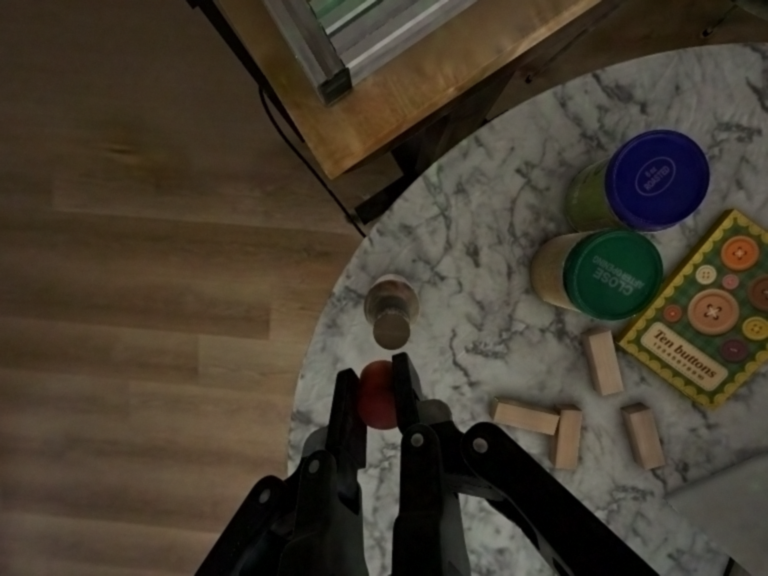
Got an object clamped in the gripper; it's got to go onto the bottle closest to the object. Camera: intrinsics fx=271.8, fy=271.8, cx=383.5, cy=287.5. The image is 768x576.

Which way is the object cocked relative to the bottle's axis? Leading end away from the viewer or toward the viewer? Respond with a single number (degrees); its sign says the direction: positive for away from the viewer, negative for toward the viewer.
-16
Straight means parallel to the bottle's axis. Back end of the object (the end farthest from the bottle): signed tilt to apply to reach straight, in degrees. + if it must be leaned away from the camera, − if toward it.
-16°
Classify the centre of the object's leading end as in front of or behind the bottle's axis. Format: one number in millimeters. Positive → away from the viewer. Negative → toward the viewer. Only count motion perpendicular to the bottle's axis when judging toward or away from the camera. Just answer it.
20.6
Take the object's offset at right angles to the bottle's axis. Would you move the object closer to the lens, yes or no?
Yes
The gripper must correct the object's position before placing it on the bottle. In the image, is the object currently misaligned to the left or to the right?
To the left
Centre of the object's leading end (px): (383, 380)
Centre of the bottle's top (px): (391, 332)
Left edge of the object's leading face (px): (359, 378)
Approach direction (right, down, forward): [0.03, -0.10, 0.99]
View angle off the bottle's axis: 15 deg
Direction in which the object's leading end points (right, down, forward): [0.06, -0.36, 0.93]
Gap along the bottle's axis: 17.8 mm
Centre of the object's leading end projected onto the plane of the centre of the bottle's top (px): (384, 366)
